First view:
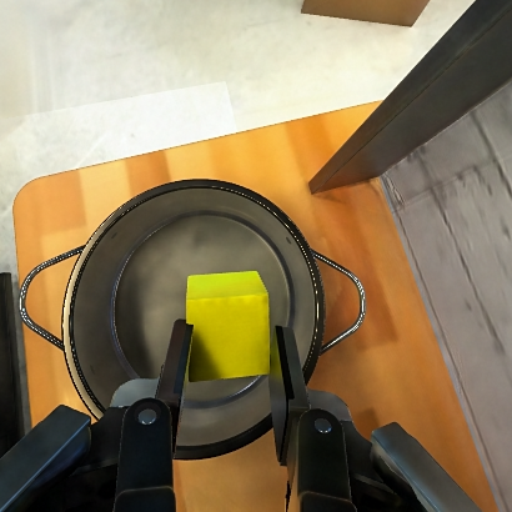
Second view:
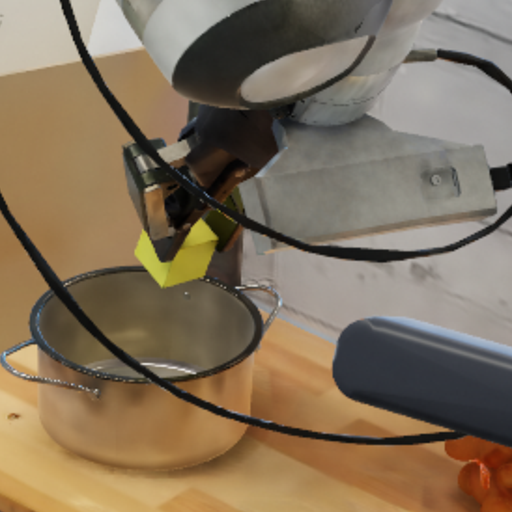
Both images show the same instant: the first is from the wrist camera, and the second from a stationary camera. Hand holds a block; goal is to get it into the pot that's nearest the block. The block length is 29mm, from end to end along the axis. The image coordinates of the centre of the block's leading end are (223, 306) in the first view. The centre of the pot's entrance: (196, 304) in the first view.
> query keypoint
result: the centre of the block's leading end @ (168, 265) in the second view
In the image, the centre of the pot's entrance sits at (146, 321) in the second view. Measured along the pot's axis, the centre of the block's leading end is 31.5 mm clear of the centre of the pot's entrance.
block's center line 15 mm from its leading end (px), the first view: (226, 321)
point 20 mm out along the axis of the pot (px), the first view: (193, 306)
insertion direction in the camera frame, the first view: [-0.06, 0.32, 0.94]
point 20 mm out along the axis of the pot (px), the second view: (147, 289)
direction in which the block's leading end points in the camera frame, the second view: [-0.27, 0.70, 0.66]
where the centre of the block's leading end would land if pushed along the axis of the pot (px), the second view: (167, 315)
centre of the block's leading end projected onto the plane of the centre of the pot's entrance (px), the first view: (224, 304)
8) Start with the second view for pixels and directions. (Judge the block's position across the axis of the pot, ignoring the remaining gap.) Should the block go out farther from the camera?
No
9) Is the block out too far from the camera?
Yes
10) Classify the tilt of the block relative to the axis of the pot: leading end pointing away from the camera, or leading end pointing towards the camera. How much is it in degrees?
13.2° away
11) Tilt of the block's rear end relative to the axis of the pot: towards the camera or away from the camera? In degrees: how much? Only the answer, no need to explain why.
13.2° towards
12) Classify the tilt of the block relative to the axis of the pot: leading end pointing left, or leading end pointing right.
left
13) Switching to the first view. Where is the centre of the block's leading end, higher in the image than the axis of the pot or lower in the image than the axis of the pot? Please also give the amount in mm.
0.2 mm higher
